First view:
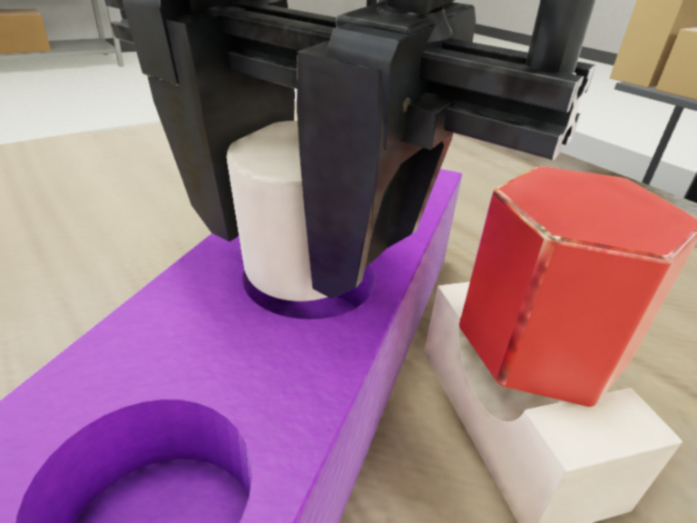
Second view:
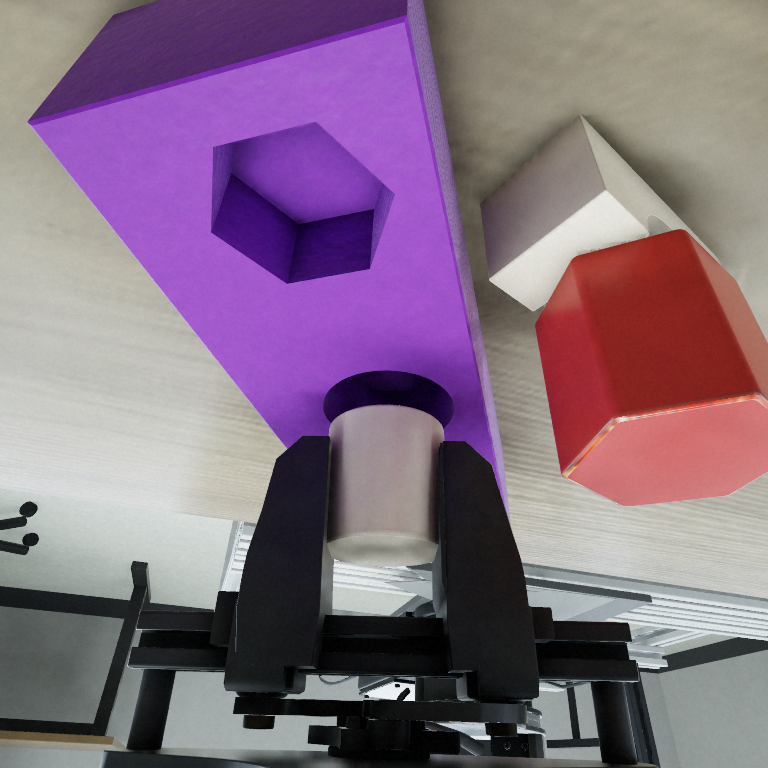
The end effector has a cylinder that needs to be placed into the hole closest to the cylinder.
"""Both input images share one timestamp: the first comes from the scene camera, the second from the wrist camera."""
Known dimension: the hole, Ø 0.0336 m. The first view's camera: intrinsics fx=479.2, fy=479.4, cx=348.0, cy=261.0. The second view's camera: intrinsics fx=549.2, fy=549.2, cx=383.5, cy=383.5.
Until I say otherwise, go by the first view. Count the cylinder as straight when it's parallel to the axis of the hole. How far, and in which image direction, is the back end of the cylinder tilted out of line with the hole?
3° to the left

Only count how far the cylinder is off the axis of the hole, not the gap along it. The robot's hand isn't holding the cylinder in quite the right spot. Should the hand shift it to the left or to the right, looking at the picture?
It should shift it to the right.

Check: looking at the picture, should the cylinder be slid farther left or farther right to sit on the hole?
Farther right

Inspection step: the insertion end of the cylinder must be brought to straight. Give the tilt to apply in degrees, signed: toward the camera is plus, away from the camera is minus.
5°

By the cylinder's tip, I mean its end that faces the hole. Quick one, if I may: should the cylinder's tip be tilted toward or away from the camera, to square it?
Toward

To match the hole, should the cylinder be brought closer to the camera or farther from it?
Farther

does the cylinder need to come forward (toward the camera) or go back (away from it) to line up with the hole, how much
back, 1.2 mm
